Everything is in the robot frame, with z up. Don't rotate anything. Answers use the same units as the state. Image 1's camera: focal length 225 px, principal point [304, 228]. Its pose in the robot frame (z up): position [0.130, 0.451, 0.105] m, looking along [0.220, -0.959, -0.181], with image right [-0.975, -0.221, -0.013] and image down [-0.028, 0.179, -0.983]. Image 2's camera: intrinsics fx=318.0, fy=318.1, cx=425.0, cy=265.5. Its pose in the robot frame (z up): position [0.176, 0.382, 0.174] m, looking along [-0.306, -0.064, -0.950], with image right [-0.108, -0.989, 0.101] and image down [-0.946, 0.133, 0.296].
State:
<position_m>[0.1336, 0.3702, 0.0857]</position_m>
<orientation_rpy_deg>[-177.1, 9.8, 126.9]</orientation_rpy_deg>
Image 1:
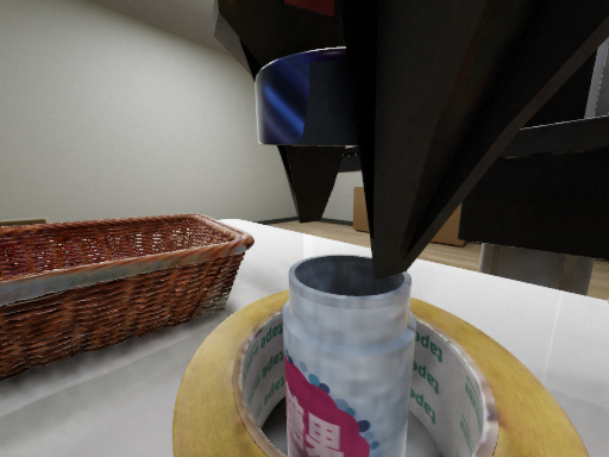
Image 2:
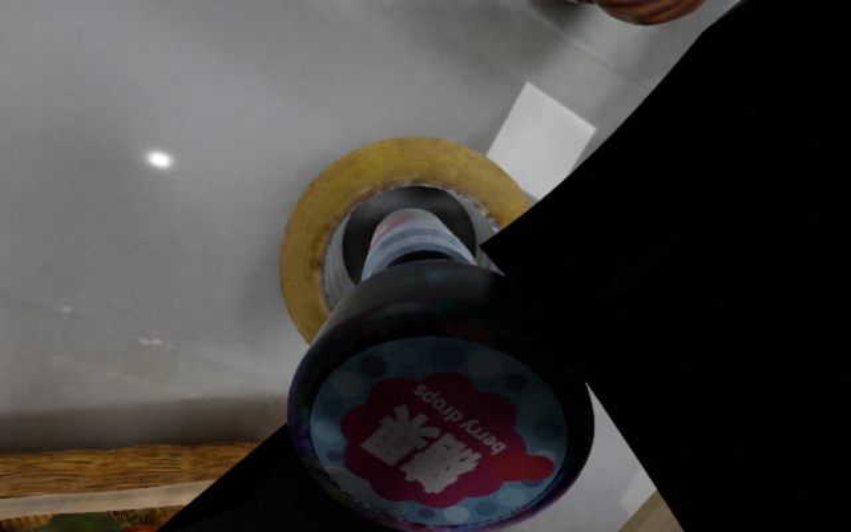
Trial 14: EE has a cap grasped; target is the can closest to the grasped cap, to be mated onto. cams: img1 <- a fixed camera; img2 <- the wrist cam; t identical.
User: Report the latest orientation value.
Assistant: [-177.1, 9.8, 126.9]

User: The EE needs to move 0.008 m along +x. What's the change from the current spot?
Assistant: [0.0080, 0.0000, 0.0000]

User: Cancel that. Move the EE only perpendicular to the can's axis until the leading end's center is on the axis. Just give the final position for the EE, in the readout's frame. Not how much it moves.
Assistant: [0.1307, 0.3693, 0.0857]
